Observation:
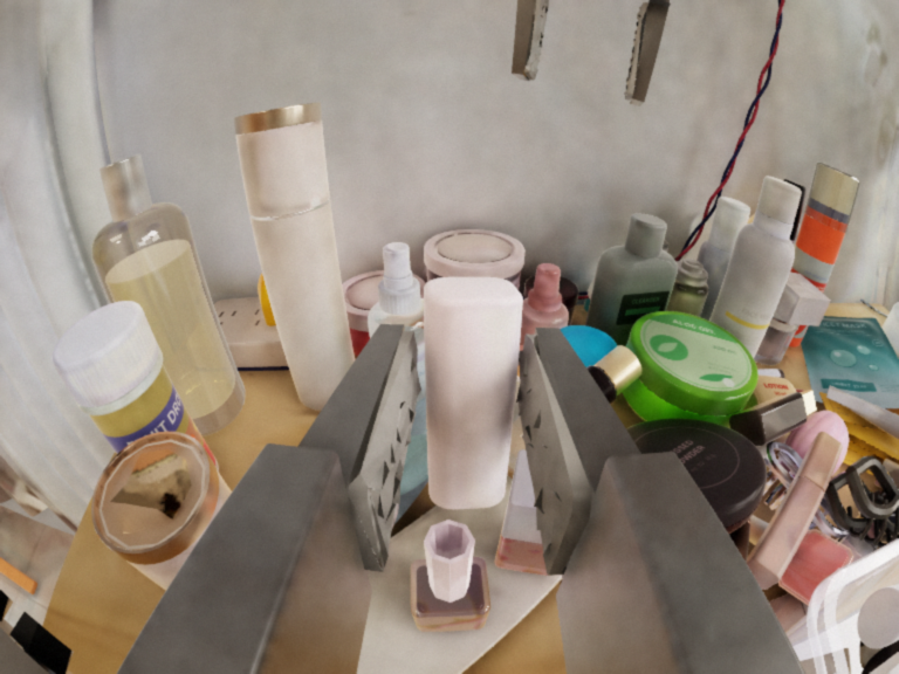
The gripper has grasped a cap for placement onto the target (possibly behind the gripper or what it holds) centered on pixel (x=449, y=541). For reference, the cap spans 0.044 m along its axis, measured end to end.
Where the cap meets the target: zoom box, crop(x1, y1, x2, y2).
crop(210, 210, 610, 610)
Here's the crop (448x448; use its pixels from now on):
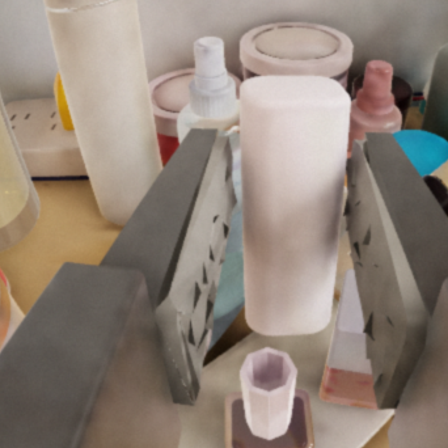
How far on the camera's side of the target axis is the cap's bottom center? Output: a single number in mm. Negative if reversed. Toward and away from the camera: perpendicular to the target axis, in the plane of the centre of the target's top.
0
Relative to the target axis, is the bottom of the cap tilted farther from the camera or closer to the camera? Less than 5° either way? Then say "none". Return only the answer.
Closer
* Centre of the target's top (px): (268, 371)
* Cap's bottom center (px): (286, 306)
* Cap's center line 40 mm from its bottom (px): (292, 108)
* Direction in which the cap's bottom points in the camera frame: [0.00, 0.93, 0.37]
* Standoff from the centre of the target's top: 31 mm
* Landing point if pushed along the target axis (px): (283, 372)
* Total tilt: 14°
